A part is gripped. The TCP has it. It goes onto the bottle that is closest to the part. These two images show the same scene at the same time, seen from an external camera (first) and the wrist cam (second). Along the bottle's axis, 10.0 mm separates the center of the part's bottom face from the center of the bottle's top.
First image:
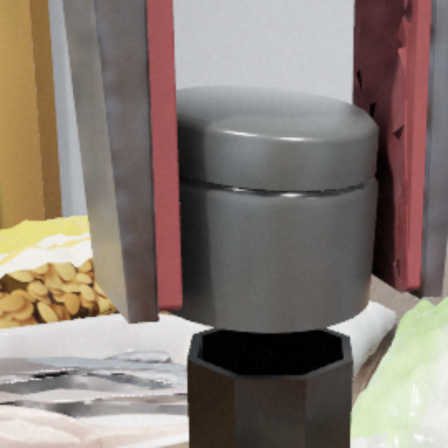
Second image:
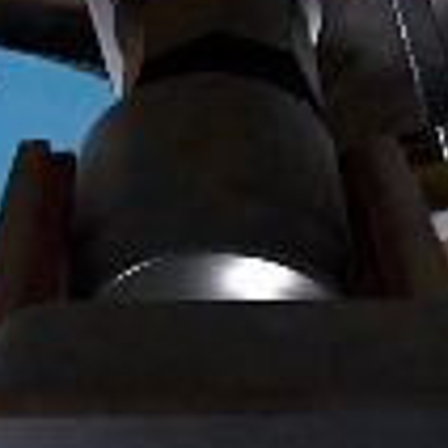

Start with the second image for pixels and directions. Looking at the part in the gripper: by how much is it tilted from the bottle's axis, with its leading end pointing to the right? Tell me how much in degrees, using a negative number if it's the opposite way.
-0.8
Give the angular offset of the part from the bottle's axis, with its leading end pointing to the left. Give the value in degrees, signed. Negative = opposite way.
0.8
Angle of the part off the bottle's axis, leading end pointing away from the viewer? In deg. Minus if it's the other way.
-2.6
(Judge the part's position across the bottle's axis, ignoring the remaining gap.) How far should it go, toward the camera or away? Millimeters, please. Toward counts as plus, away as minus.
+2 mm
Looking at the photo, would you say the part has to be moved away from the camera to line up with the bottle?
No
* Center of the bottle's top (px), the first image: (272, 346)
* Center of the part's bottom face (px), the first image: (262, 290)
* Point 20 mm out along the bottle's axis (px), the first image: (272, 219)
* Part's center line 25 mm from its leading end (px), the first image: (268, 120)
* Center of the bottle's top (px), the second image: (221, 118)
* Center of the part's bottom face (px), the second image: (205, 179)
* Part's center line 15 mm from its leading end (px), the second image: (209, 268)
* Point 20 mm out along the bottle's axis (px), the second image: (226, 220)
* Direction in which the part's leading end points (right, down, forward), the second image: [0.01, -0.63, 0.78]
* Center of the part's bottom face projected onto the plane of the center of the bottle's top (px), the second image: (204, 131)
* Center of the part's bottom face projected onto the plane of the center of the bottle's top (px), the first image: (262, 353)
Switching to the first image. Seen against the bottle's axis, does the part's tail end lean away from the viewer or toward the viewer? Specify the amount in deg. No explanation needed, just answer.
Toward, 2.2°
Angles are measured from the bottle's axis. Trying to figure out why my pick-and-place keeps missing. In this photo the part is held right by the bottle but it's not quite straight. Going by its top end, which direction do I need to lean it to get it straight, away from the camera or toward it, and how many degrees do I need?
Away from the camera, 2.2°
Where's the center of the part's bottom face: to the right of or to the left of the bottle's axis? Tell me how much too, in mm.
Left, 1 mm
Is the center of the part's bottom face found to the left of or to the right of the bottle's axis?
Left
